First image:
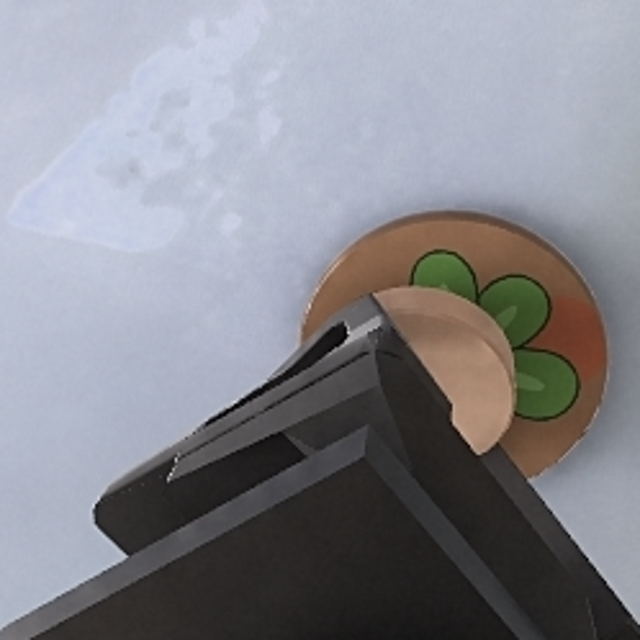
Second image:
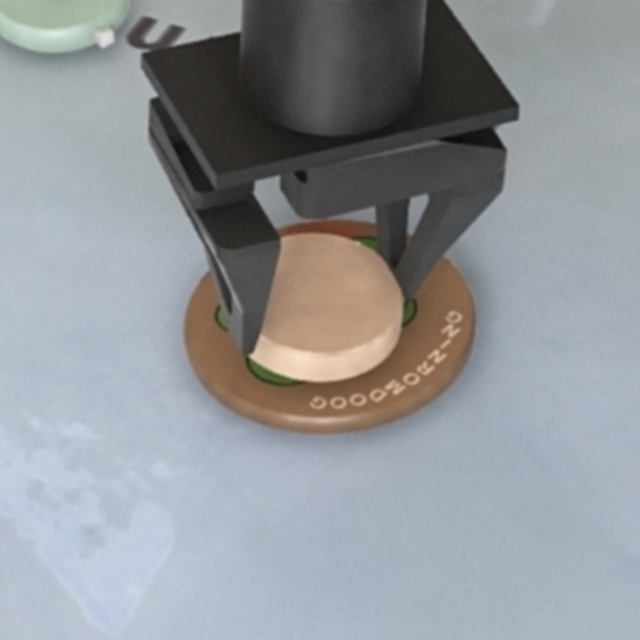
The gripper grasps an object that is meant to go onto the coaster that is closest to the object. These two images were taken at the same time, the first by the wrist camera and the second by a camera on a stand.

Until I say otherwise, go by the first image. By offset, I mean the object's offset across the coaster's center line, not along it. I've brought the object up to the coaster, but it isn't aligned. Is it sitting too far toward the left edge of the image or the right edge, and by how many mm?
The left edge, 9.7 mm
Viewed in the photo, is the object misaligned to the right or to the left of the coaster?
Left
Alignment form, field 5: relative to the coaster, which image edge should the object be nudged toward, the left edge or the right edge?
Right edge
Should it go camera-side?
No.
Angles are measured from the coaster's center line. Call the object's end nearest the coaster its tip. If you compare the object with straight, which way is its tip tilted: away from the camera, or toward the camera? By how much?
Toward the camera, 6.9 degrees
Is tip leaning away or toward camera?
toward
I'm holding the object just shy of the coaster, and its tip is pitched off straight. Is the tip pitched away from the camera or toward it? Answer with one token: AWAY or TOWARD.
TOWARD
